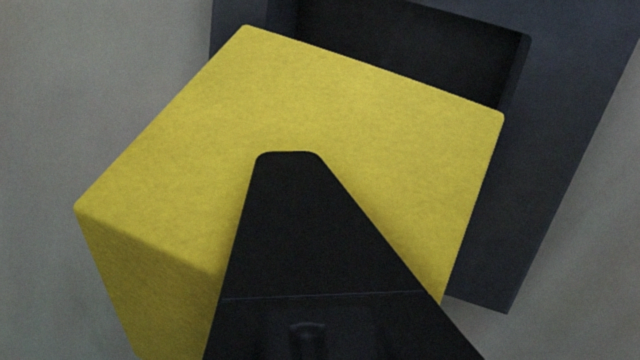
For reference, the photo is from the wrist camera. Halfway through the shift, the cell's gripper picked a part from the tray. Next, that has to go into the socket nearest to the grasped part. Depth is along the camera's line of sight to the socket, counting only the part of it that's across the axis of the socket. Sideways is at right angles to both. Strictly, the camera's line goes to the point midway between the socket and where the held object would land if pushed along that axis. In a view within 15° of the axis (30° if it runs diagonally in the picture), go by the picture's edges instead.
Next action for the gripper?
Swing the part's back end 19° towards the camera, pivoting on its leading end. Shift the part 4.6 mm towards the camera. Then push it straight in.
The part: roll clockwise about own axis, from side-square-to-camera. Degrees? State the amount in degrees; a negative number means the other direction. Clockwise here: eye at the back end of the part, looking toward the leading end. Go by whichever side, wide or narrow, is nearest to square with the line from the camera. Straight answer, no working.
-12
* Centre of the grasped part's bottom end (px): [351, 160]
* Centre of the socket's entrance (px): [370, 123]
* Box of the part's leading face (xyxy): [242, 18, 511, 270]
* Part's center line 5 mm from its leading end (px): [344, 173]
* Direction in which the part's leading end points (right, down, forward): [0.40, -0.68, 0.61]
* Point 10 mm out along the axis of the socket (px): [361, 138]
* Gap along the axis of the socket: 14.2 mm
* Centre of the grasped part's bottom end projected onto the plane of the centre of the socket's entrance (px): [364, 137]
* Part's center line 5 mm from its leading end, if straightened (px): [347, 169]
